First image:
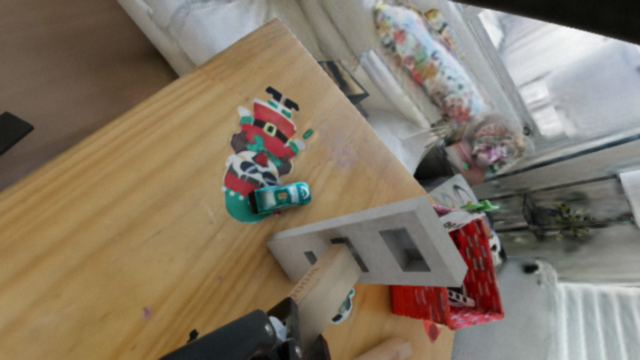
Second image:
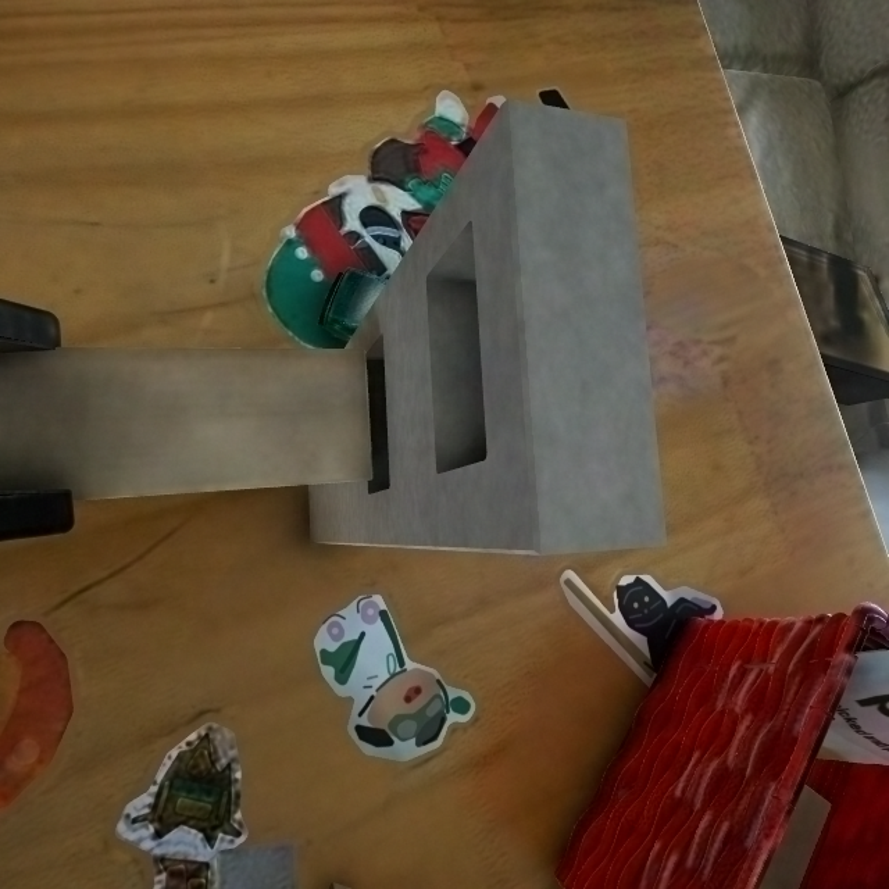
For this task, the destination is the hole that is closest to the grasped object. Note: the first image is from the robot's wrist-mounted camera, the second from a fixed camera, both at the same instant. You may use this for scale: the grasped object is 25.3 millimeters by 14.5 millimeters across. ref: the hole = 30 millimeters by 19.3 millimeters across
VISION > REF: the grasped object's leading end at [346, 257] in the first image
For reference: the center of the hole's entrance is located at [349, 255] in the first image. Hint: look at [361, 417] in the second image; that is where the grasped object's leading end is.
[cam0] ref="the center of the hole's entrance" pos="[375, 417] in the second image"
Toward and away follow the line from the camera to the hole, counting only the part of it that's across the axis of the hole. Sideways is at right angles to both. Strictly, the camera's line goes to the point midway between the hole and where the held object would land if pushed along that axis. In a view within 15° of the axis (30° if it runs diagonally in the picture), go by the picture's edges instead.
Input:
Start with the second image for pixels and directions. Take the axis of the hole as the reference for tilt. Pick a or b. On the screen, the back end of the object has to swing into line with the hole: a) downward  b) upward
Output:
b
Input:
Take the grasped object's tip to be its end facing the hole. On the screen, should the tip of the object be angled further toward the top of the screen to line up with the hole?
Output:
No
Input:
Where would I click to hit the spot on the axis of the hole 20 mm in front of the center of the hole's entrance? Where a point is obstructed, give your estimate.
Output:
[273, 417]
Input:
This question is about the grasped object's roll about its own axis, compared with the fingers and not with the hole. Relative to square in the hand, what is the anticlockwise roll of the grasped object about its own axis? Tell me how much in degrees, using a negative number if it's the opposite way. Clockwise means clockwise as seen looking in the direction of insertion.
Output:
-4
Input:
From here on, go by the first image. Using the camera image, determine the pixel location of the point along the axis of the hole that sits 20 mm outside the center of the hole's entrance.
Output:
[332, 274]
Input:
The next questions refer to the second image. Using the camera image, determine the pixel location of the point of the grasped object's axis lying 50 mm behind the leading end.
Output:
[79, 426]
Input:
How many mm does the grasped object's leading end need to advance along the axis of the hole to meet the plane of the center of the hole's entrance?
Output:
3 mm
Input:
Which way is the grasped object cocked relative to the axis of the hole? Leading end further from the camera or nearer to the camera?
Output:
further
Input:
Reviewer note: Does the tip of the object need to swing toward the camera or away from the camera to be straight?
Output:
The tip needs to swing 2° toward the camera.
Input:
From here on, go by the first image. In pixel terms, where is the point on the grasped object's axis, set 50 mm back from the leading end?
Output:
[302, 316]
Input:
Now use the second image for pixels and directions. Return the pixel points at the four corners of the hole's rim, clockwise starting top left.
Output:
[383, 331], [390, 488], [368, 494], [362, 357]
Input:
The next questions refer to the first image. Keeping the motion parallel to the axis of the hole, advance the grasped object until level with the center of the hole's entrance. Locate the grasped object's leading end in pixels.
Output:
[349, 255]
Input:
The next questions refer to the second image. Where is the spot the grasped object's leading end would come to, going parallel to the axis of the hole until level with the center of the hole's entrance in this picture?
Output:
[375, 417]
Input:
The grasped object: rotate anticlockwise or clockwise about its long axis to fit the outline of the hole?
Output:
anticlockwise
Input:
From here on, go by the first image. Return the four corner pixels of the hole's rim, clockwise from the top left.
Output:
[329, 239], [347, 236], [369, 272], [350, 272]
